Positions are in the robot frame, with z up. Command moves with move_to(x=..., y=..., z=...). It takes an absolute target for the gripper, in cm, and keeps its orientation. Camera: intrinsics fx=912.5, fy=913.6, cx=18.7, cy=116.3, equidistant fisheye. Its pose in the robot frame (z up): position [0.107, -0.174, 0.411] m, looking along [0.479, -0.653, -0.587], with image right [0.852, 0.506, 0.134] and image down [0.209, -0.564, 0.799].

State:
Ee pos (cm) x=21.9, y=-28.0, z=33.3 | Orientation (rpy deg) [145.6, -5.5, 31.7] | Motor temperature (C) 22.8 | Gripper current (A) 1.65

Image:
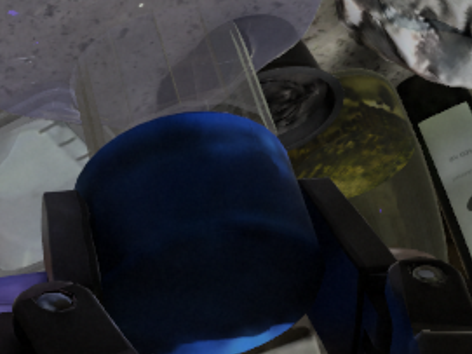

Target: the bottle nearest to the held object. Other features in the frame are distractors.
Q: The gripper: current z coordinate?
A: 33.3

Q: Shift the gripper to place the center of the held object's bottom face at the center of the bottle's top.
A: move_to(x=22.0, y=-27.8, z=32.7)

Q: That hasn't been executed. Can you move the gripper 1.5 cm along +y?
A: move_to(x=21.9, y=-26.5, z=33.3)
